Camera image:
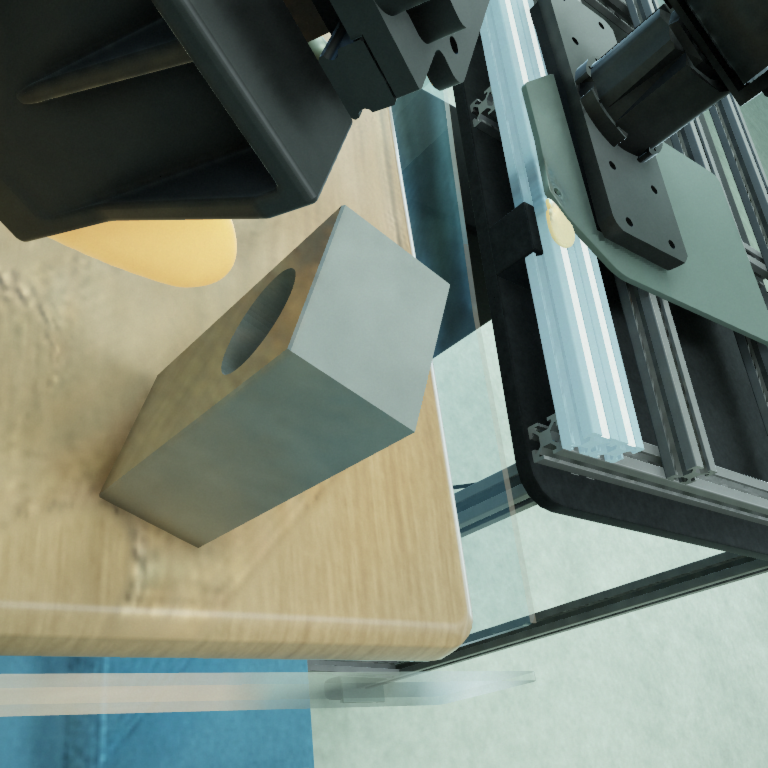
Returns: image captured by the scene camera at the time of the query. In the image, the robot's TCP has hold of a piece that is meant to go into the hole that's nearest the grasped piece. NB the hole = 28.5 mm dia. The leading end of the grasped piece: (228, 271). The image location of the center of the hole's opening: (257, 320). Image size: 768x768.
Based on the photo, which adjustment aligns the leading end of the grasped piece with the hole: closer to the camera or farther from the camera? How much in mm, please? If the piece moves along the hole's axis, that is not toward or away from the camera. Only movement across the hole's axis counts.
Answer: Farther, 1 mm
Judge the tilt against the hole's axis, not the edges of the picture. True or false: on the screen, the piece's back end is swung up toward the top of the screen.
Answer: True
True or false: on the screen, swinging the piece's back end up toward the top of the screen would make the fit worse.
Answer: True
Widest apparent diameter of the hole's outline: 126 px
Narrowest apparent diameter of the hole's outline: 29 px
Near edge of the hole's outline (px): (270, 330)
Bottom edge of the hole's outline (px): (222, 373)
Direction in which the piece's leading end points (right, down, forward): [0.73, 0.56, 0.39]
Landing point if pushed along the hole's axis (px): (272, 300)
